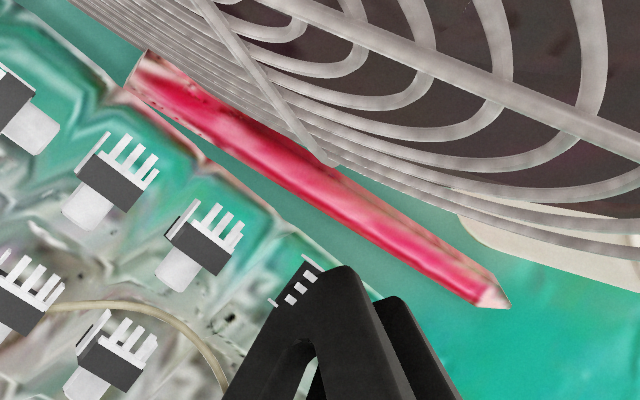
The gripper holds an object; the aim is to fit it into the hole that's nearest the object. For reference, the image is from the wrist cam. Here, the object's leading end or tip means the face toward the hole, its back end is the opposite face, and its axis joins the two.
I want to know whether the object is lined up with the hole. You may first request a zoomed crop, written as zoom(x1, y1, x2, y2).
zoom(160, 150, 410, 400)
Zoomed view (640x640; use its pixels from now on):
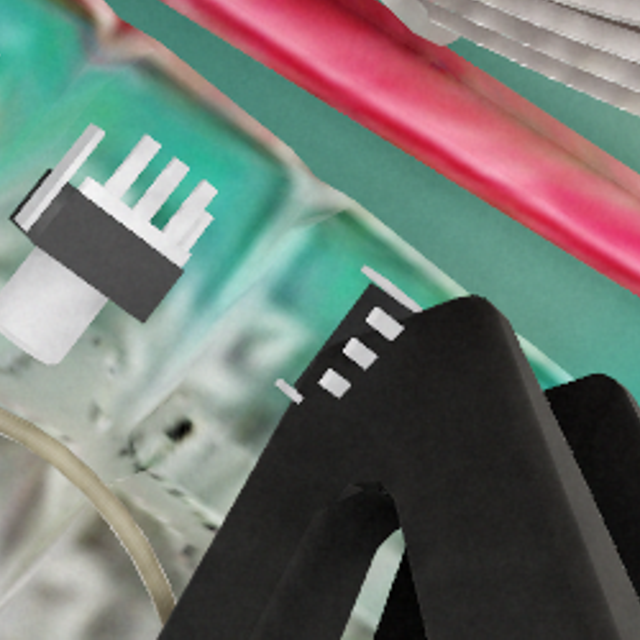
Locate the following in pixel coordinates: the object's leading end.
(350, 347)
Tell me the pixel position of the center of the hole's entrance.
(315, 379)
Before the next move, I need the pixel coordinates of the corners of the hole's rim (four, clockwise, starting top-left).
(325, 187), (487, 324), (306, 566), (128, 439)
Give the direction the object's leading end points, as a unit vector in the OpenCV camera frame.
[-0.56, -0.29, 0.78]
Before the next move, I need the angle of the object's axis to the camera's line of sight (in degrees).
41°
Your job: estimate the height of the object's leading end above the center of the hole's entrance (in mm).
2 mm
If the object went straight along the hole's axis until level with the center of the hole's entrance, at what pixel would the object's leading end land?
(340, 340)
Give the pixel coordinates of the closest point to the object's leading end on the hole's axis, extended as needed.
(325, 387)
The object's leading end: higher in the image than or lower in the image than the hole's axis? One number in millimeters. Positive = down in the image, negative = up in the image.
-3
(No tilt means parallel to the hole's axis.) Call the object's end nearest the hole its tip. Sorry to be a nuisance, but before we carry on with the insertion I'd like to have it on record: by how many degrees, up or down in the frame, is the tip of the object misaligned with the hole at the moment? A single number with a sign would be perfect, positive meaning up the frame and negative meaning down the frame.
+10°
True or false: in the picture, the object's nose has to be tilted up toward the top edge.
False
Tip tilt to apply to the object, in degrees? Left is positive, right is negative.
-10°
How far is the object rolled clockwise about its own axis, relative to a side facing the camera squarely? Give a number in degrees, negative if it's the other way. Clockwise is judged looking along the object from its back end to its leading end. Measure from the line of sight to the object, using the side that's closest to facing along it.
0
